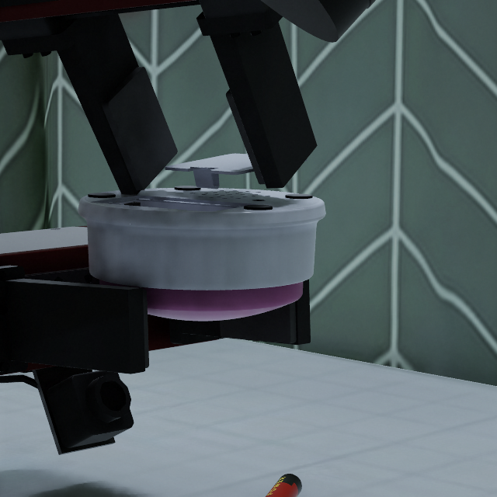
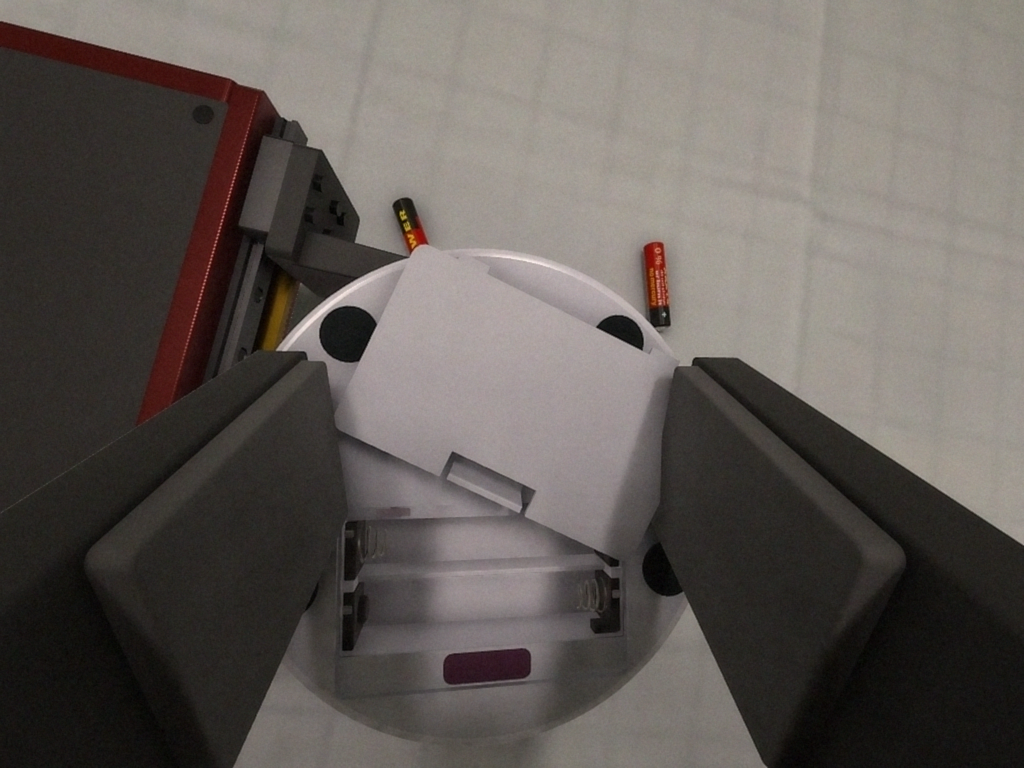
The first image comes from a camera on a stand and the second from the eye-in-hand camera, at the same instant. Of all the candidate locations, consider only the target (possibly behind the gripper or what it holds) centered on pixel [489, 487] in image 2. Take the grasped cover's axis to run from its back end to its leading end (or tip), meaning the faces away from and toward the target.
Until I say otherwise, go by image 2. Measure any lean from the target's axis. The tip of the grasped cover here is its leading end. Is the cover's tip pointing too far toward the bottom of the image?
No
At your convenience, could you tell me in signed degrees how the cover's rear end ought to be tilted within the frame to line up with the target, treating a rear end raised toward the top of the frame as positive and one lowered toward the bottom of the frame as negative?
+6°
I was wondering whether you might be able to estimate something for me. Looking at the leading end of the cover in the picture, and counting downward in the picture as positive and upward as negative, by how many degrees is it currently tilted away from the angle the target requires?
-6°
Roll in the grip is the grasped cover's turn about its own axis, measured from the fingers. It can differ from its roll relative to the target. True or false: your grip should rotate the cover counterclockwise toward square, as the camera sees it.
True
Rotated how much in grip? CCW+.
-25°
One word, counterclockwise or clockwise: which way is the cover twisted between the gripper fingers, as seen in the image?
clockwise
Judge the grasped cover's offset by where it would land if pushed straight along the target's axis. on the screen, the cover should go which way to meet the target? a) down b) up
a
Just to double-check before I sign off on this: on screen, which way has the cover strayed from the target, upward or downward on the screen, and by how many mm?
Upward, 3.7 mm
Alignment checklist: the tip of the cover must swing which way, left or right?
left
